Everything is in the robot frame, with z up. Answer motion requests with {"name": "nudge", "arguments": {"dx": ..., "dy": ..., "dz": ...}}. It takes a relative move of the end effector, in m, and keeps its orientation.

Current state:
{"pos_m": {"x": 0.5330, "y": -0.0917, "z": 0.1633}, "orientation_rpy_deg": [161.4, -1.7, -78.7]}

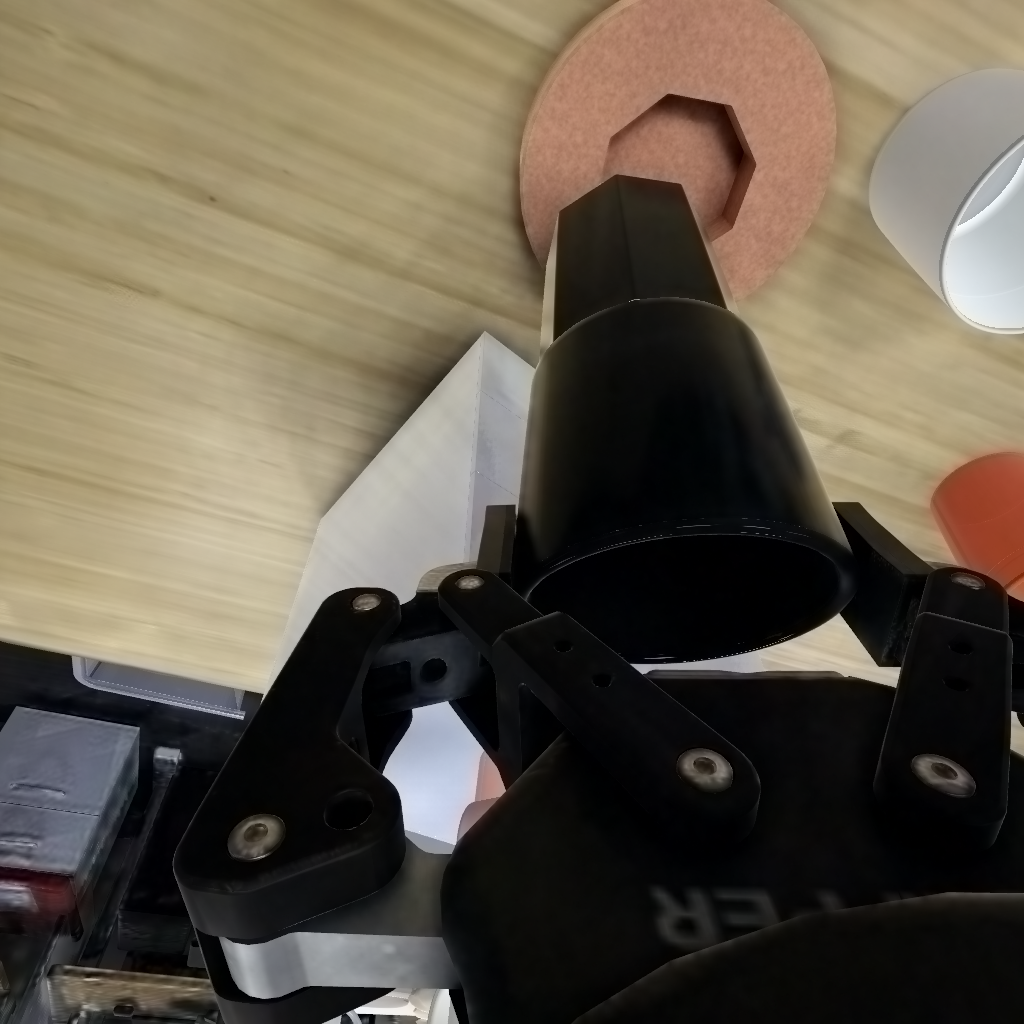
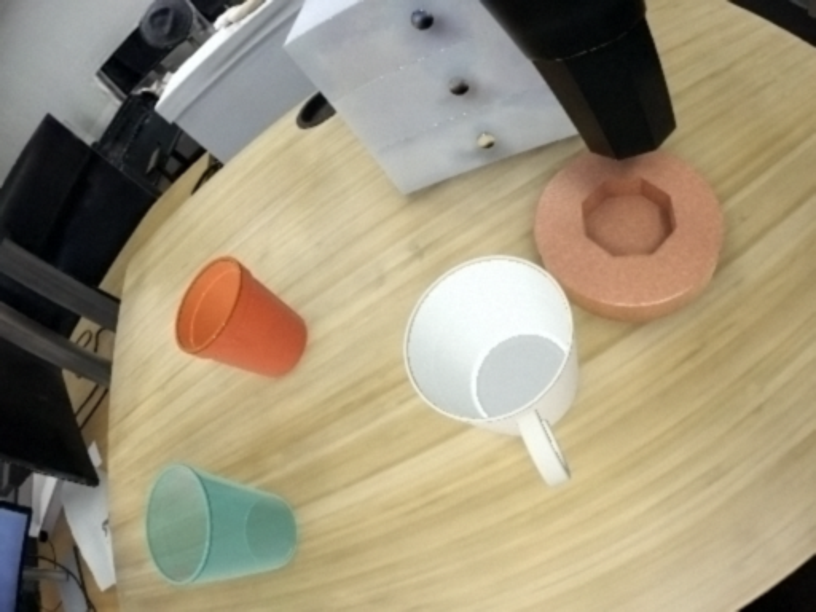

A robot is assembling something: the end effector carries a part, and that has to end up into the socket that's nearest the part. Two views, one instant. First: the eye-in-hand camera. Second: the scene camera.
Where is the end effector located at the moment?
{"x": 0.5330, "y": -0.0917, "z": 0.1633}
